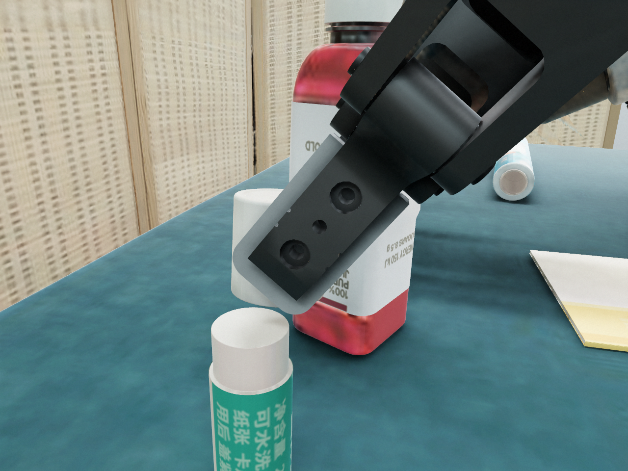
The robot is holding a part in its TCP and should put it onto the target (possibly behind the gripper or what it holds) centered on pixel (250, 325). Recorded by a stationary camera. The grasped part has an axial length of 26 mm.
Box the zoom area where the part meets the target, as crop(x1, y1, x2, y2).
crop(150, 180, 370, 400)
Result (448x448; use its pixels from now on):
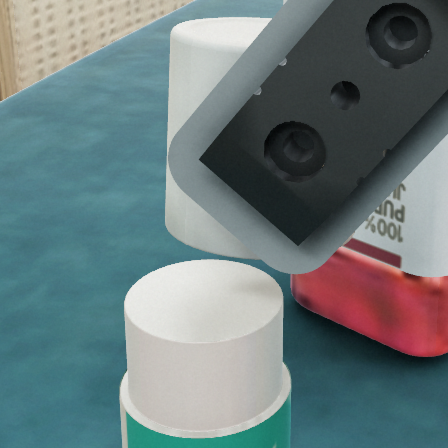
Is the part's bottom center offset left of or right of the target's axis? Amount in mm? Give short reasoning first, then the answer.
Bottom at (260, 224), target at (204, 296)
Gap along the axis ≈ 12.4 mm
Pushed straight on, it lands at (261, 304)
Its miss has a component of 56.6 px right
Scale that way ≈ 7.26 px/mm
Offset = 56.6 / 7.26 = 7.8 mm
Answer: 7.8 mm right
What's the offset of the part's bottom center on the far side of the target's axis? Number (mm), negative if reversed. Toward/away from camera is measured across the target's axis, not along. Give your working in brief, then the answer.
Bottom at (260, 224), target at (204, 296)
Gap along the axis ≈ 12.4 mm
Pushed straight on, it lands at (261, 304)
Its miss has a component of 10.3 px towards the camera
Scale that way ≈ 3.84 px/mm
Offset = 10.3 / 3.84 = 2.7 mm
Answer: -2.7
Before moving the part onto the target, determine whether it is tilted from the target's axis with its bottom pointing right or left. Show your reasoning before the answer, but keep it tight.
Bottom at (260, 224)
10 mm back along its center line: (264, 152)
If it were straight, that would be at (260, 155)
The difference has a component of 4.5 px right
At about 7.7 px/mm, that's 4.5 / 7.7 = 0.6 mm
Its back end leans asin(0.6 / 10) = 3° that way, so its bottom points left
Answer: left
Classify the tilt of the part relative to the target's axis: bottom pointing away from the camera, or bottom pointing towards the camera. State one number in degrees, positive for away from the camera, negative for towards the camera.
-7
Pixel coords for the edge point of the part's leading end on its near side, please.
(265, 260)
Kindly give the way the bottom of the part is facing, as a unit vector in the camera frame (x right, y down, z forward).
[-0.07, 0.97, 0.23]
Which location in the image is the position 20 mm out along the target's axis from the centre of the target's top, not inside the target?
(200, 165)
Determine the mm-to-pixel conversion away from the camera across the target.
3.8
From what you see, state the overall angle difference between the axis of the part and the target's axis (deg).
7
